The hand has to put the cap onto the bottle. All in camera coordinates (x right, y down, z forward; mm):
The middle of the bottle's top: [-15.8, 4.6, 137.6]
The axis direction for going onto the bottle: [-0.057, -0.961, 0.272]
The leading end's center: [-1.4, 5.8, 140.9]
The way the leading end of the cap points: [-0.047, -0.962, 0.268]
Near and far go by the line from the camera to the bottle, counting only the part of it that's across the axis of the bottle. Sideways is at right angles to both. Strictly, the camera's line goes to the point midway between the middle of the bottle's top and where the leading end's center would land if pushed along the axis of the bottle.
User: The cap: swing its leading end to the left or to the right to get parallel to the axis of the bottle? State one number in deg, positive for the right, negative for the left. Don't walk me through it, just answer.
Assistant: -1

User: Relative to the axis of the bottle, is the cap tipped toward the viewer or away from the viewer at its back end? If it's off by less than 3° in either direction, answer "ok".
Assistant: ok

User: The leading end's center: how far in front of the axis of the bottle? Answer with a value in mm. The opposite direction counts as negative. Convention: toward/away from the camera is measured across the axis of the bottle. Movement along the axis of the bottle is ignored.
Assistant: -2.8

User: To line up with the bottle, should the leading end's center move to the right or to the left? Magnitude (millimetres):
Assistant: 14.6 mm left
